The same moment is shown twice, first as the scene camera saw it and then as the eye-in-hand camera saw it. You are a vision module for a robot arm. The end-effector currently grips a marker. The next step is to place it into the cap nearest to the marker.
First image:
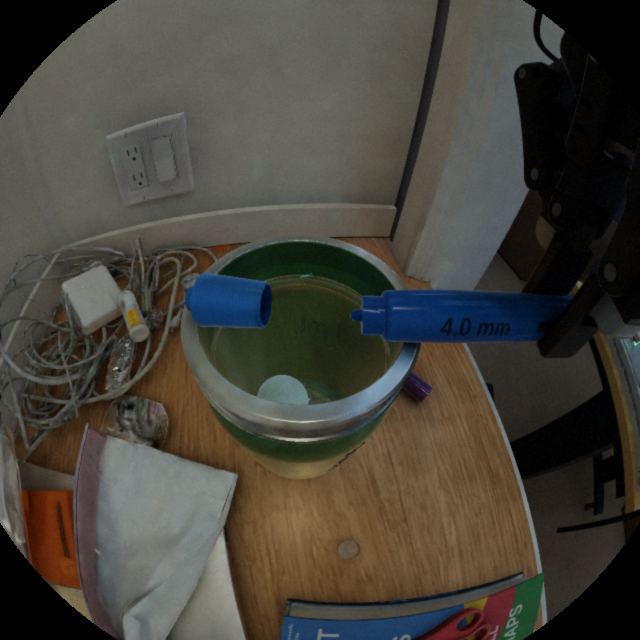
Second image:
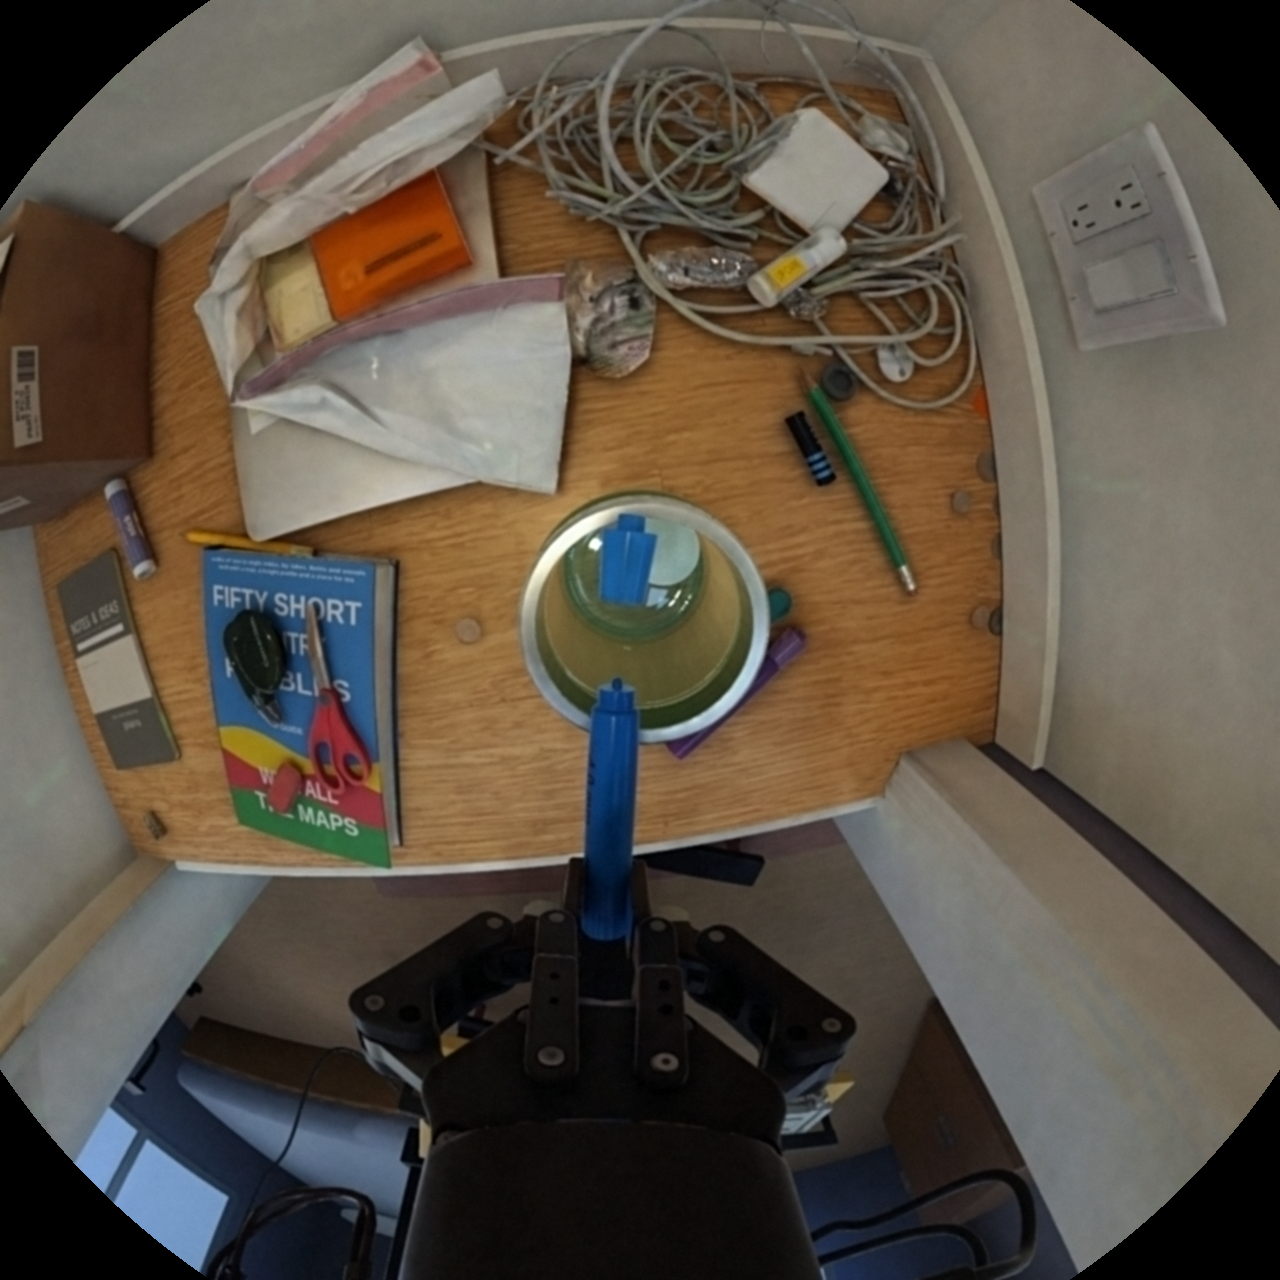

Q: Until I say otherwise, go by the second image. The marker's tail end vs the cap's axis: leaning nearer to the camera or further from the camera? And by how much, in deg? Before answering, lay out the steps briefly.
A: Leading end at (617, 677)
50 mm back along its center line: (610, 813)
If it were straight, that would be at (602, 808)
The difference has a component of 4.7 px nearer to the camera
At about 1.35 px/mm, that's 4.7 / 1.35 = 3.5 mm
Its tail end leans asin(3.5 / 50) = 4° that way, so its leading end points further from the camera
So: nearer, 4°
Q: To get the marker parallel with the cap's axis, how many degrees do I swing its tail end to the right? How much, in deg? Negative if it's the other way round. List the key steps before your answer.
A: Leading end at (617, 677)
50 mm back along its center line: (610, 813)
If it were straight, that would be at (602, 808)
The difference has a component of 8.4 px to the right
At about 2.78 px/mm, that's 8.4 / 2.78 = 3.0 mm
Its tail end leans asin(3.0 / 50) = 3° that way, so its leading end points to the left
So: -3
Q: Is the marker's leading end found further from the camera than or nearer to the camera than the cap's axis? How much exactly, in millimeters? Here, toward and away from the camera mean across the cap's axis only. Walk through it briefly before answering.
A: The second image: leading end at (617, 677), cap at (621, 600)
The first image: leading end at (349, 315), cap at (266, 305)
Let g be the gap along the axis, d the offset away from the second image's camera, and s the offset to the right in the second image
s ≈ 1.6 mm
In the second image it looks 25.4 mm out along the axis: 0.99 g - 0.12 d = 25.4
In the first image it looks 0.7 mm across the axis (down is positive): 0.63 d - 0.77 s = 0.7
Solving: g = 26.0 mm, d = 3.1 mm
So: further, 3.1 mm
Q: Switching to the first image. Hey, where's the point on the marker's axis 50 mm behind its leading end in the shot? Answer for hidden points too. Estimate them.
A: (490, 316)
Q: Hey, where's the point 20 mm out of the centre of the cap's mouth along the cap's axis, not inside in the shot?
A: (331, 311)
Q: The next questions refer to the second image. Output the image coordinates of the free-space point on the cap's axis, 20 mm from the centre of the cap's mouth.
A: (614, 661)
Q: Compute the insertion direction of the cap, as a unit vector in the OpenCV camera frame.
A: [0.12, -0.97, -0.19]
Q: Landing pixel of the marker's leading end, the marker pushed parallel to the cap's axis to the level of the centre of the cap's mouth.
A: (626, 599)
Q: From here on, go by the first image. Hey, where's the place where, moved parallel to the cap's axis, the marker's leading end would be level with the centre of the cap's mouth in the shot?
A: (268, 307)
